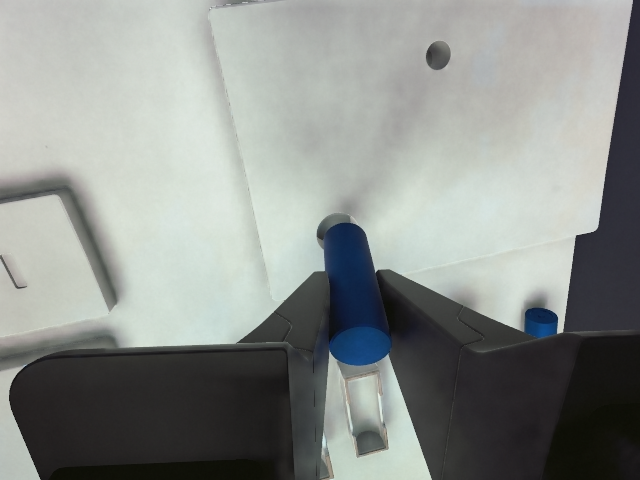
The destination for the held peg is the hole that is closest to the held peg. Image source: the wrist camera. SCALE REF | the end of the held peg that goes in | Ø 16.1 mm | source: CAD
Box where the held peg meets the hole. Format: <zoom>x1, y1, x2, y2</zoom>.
<zoom>190, 140, 420, 370</zoom>
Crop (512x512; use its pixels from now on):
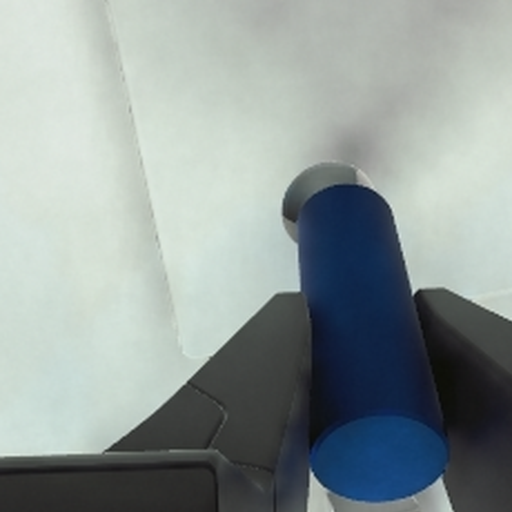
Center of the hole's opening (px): [329, 208]
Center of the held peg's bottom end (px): [345, 223]
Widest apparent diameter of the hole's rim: 96 px
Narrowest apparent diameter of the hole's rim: 87 px
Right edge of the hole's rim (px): [376, 205]
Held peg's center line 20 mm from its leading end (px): [356, 299]
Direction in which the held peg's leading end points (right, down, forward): [-0.02, -0.54, 0.84]
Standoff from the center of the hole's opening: 12.7 mm
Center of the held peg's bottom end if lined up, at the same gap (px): [346, 233]
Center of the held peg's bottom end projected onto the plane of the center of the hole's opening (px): [328, 198]

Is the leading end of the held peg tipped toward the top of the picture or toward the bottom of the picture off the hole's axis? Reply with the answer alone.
Up

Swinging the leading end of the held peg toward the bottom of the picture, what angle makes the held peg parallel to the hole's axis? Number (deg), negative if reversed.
12

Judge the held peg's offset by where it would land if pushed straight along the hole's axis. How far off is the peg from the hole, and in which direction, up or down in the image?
1.8 mm up

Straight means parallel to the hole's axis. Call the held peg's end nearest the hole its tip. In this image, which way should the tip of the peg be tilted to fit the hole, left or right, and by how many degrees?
Left, 8 degrees
